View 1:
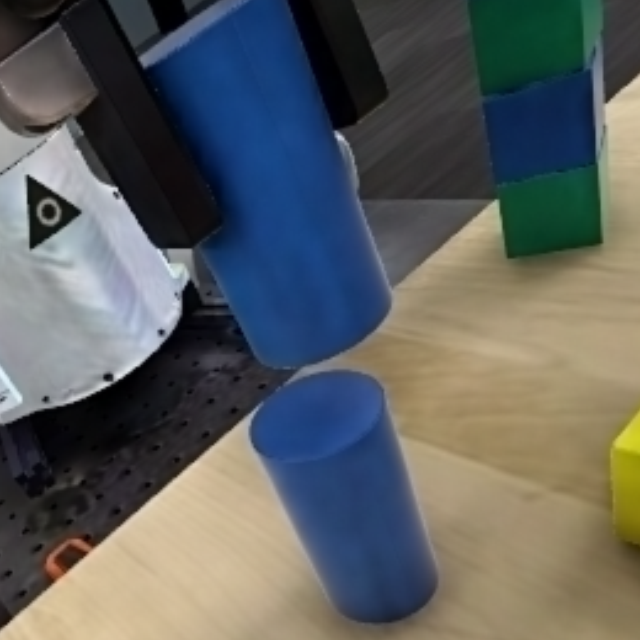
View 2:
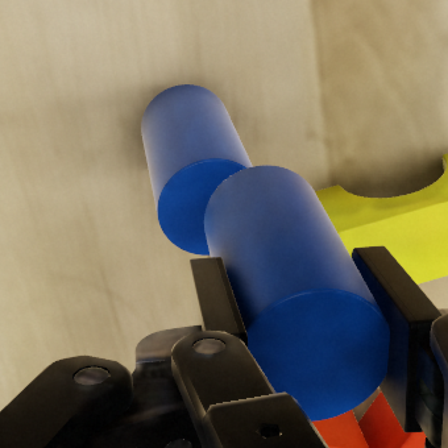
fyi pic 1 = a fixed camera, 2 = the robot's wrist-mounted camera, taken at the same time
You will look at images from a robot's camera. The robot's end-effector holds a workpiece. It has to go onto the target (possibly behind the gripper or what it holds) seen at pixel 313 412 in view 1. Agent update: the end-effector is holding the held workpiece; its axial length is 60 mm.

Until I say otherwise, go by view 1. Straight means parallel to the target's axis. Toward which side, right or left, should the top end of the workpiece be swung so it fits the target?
right
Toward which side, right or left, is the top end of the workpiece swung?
left
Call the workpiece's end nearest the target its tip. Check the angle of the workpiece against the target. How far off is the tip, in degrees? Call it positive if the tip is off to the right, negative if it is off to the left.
+4°
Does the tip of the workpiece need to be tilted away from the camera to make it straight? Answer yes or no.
yes
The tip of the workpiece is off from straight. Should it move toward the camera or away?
away
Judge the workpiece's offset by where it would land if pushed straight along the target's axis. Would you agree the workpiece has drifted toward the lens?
No
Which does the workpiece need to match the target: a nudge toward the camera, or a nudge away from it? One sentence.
It needs a nudge toward the camera.
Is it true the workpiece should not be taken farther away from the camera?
Yes
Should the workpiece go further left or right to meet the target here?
left
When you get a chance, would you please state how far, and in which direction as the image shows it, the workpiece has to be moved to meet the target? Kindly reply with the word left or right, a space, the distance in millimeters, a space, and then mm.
left 8 mm
